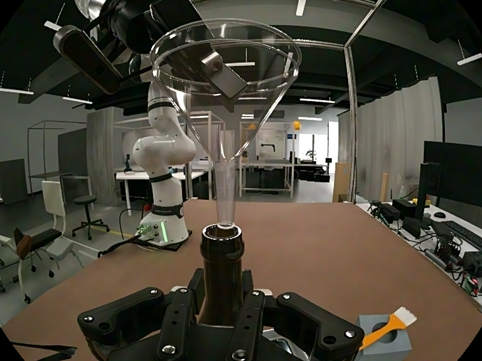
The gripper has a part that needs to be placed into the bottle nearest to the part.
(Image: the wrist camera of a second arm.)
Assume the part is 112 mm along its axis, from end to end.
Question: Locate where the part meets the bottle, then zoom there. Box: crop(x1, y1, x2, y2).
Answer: crop(180, 170, 280, 270)
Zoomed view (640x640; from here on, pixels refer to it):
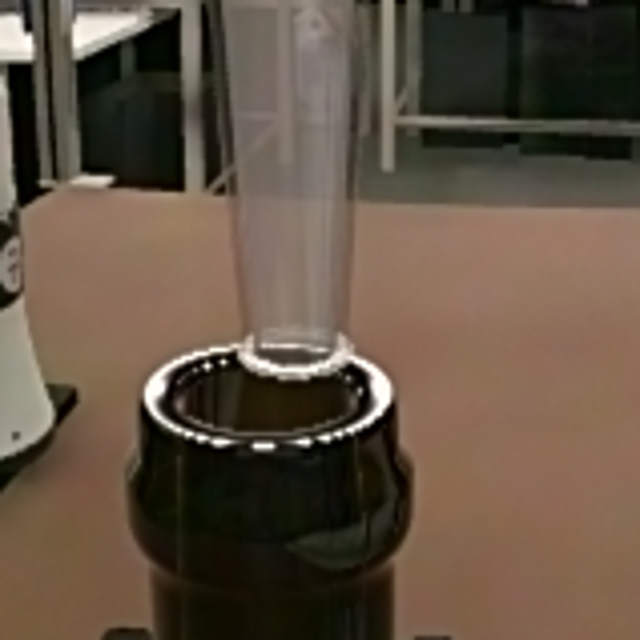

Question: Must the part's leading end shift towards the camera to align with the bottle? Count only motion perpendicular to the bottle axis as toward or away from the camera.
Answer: No

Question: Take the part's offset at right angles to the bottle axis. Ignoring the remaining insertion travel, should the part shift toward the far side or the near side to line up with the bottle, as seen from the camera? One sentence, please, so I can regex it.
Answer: It should shift toward the far side.

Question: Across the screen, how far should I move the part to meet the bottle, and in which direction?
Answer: 3.2 mm to the left

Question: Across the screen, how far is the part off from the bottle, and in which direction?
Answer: 3.2 mm to the right

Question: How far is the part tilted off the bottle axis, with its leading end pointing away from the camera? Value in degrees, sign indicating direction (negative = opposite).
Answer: 0.4

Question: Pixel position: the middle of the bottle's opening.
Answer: [267, 391]

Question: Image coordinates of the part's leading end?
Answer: [295, 358]

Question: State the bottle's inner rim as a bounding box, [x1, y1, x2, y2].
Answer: [176, 357, 357, 430]

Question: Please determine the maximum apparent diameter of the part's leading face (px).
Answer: 116 px

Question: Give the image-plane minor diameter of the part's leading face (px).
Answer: 45 px

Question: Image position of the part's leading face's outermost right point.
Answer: [353, 356]

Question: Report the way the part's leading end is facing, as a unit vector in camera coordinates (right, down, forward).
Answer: [0.00, 0.99, 0.17]

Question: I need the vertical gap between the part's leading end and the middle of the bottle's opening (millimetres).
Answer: 5.5 mm

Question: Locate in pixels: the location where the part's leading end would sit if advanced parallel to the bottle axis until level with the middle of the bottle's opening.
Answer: [296, 404]
